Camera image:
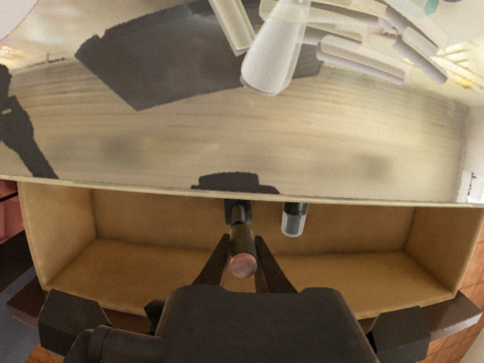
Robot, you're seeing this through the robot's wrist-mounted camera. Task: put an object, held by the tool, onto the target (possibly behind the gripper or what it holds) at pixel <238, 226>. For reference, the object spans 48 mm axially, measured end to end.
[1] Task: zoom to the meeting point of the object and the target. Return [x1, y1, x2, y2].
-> [190, 180, 290, 280]
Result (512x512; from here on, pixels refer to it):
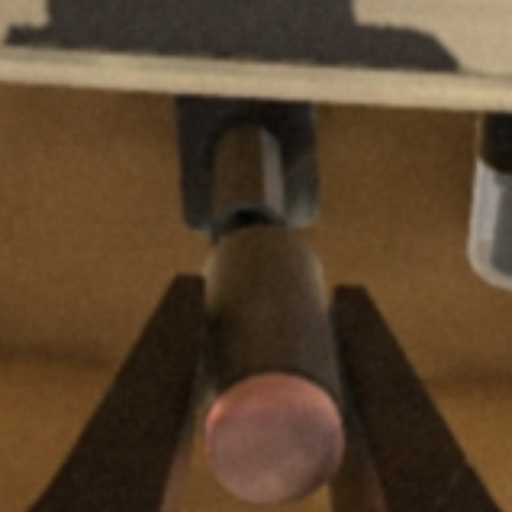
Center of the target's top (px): (248, 236)
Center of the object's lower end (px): (262, 279)
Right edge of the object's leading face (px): (321, 277)
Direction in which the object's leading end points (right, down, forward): [-0.03, -0.20, 0.98]
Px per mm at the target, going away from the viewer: 5.7
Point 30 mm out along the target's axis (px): (250, 320)
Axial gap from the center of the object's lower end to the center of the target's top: 24 mm
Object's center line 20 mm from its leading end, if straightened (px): (265, 345)
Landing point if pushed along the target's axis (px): (259, 215)

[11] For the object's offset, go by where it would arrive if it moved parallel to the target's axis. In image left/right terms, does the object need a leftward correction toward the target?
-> Yes

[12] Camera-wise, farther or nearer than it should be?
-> Nearer

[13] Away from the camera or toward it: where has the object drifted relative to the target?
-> Toward it

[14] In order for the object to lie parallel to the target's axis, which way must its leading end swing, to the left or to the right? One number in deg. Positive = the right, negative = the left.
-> +1
